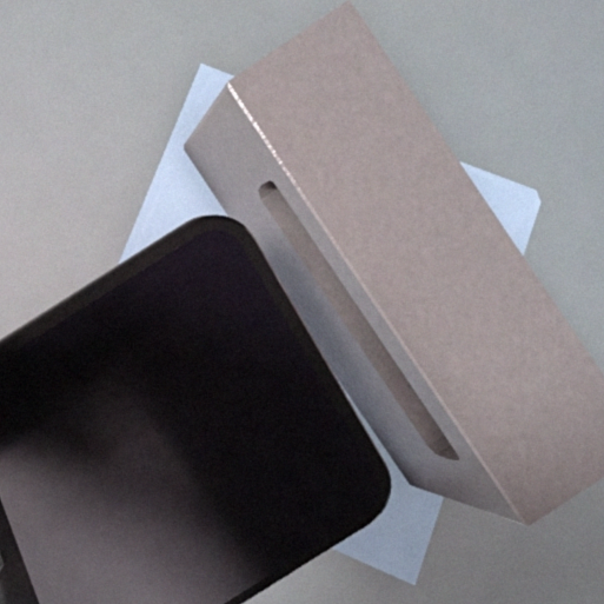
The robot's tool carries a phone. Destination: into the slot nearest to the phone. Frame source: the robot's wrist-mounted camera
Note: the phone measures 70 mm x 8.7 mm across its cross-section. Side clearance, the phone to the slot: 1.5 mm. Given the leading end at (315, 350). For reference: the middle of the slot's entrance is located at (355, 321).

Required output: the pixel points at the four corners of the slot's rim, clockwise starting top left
(254, 190), (270, 177), (463, 462), (433, 455)
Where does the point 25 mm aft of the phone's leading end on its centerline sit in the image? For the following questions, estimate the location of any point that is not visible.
(207, 418)
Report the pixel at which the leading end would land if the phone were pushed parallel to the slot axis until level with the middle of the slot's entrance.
(386, 303)
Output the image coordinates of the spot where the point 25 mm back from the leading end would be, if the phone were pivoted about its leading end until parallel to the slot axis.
(209, 421)
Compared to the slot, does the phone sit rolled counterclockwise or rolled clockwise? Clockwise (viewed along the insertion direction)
Clockwise
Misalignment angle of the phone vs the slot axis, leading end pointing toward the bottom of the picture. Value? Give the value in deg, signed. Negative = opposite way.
1
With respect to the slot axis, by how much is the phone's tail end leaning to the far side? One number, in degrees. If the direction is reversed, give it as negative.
-1
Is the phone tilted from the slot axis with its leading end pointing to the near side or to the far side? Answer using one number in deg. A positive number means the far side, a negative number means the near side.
1
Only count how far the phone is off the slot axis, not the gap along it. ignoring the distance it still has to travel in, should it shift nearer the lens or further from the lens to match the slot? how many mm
further from the lens, 18.3 mm
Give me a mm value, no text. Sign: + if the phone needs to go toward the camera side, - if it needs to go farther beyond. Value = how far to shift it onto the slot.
-18.3
